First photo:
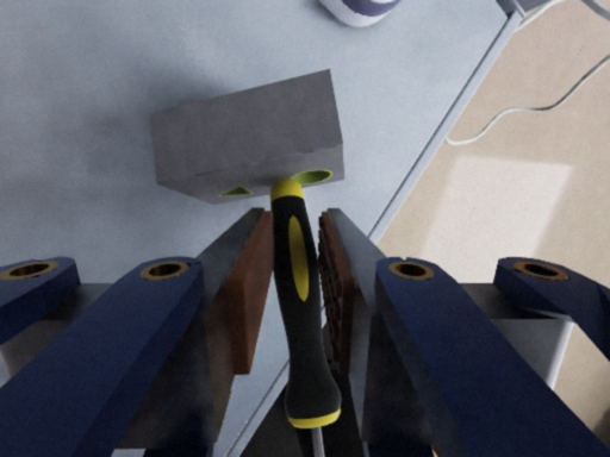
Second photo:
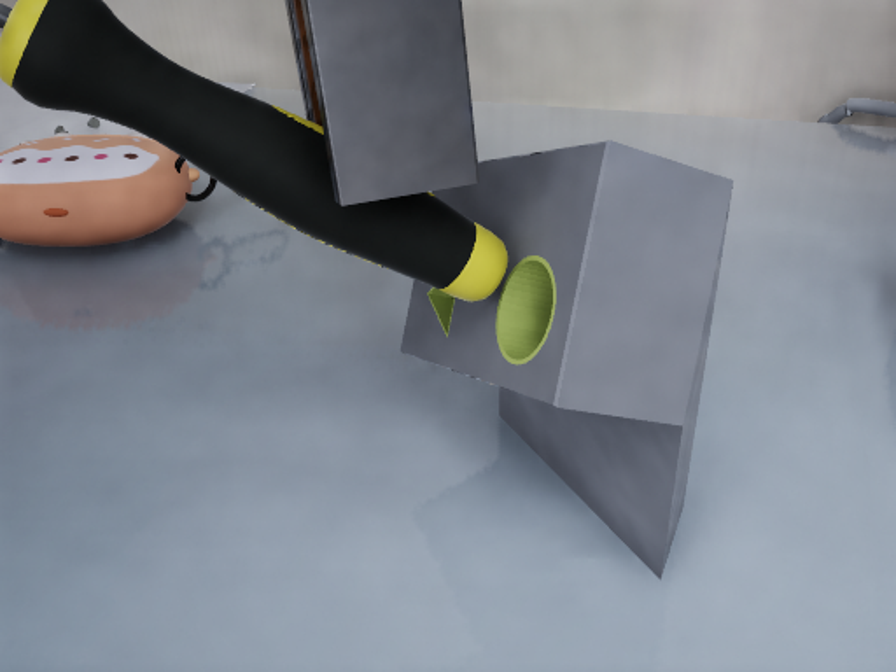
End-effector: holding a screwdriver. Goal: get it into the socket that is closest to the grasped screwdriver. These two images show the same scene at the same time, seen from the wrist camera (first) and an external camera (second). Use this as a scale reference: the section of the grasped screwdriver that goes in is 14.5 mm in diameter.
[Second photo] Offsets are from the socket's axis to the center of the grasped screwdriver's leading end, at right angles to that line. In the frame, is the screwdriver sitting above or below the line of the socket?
Above

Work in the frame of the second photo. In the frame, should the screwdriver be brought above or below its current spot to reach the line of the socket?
Below

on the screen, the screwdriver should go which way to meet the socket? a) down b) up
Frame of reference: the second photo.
a

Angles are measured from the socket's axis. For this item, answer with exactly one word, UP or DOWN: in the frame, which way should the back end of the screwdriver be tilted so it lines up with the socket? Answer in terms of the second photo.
DOWN

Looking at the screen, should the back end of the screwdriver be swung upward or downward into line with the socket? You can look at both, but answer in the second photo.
downward

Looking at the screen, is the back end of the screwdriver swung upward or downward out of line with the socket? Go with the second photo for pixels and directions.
upward

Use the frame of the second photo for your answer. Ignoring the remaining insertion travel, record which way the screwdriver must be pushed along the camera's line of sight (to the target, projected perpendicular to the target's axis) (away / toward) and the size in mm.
Toward, 10.2 mm

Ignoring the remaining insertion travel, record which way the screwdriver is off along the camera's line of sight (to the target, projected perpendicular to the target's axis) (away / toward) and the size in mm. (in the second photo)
Away, 10.2 mm

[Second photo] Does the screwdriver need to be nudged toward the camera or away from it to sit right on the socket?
Toward it
